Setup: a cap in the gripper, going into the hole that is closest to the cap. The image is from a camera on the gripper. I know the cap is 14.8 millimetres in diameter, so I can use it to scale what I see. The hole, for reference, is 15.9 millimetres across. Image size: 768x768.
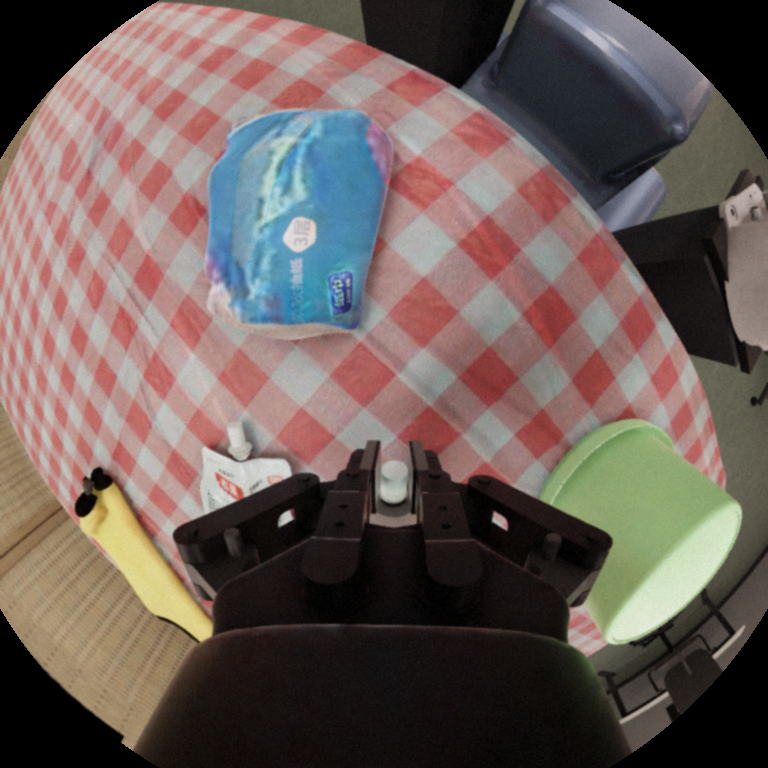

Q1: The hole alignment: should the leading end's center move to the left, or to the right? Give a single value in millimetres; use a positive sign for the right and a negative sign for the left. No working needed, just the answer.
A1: +0.3
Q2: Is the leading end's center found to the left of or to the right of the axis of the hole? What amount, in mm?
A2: 0.3 mm left
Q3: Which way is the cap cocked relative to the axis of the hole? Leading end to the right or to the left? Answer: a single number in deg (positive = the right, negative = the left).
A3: -2
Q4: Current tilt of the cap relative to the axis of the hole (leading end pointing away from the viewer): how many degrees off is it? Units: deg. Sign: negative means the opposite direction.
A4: -7
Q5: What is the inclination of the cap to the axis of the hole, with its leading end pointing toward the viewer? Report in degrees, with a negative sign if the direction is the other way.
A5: +7
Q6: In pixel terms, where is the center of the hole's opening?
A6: (393, 494)
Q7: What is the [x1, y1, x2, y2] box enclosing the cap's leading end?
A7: [379, 482, 406, 503]
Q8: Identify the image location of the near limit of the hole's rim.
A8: (393, 507)
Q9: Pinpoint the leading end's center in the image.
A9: (393, 492)
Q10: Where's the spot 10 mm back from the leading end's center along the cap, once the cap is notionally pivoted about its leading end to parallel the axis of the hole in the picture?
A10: (393, 482)
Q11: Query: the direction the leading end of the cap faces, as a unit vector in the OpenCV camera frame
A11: [-0.03, 0.84, 0.54]
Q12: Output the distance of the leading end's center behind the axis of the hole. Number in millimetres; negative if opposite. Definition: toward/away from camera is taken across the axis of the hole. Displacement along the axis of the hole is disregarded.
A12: +0.6
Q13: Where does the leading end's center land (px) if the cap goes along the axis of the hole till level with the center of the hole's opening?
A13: (392, 493)
